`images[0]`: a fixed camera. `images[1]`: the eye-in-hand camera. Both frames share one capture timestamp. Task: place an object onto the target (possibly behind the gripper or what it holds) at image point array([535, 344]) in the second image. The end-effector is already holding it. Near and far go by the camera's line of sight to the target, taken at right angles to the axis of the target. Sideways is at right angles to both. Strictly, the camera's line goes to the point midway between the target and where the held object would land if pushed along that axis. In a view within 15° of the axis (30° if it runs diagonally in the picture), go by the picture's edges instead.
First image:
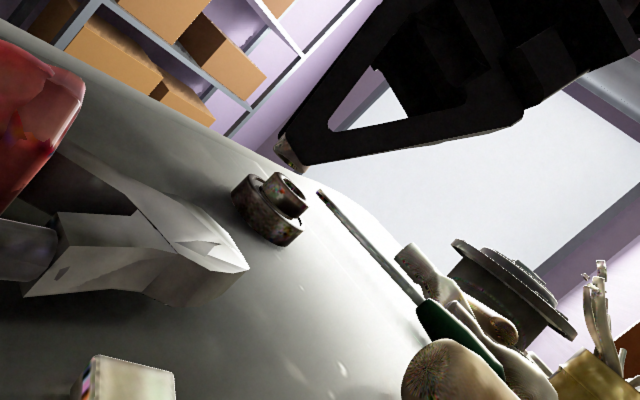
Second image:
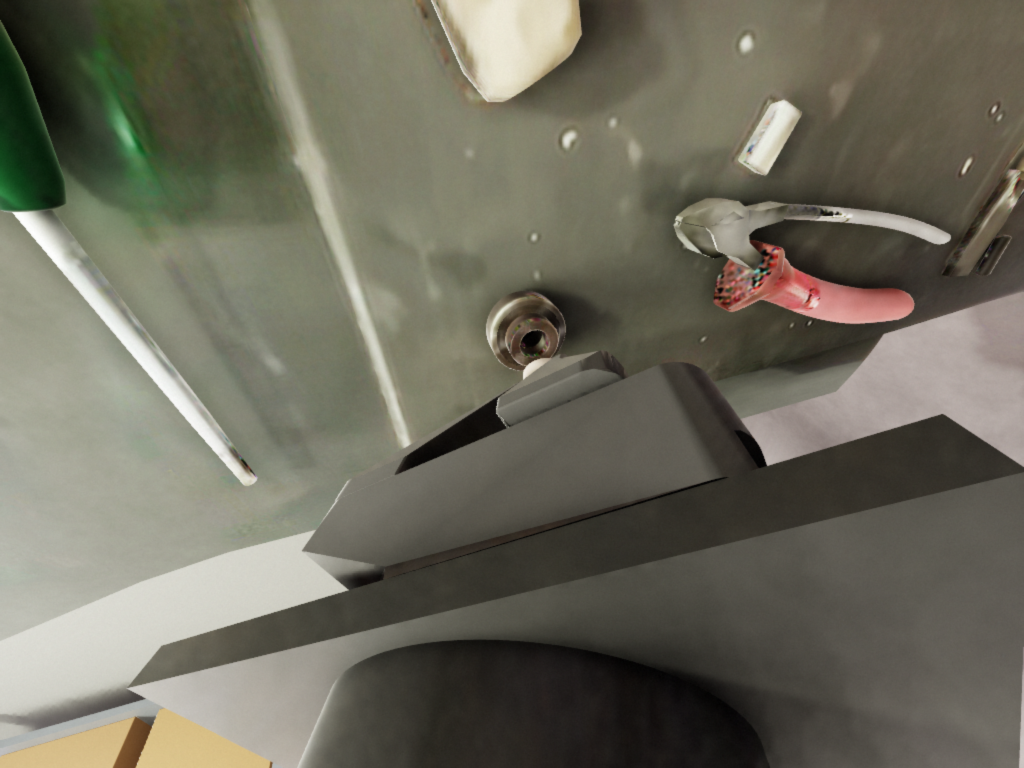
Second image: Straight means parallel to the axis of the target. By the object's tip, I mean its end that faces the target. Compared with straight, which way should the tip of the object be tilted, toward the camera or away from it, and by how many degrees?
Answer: Away from the camera, 7°
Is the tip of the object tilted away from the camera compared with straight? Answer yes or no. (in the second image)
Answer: no
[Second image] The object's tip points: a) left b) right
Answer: b
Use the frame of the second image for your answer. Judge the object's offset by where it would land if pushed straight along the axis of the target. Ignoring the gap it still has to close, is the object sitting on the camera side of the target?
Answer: No
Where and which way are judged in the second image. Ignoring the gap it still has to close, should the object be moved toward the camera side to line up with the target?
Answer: Yes
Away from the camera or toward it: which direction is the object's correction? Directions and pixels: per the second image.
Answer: Toward the camera.
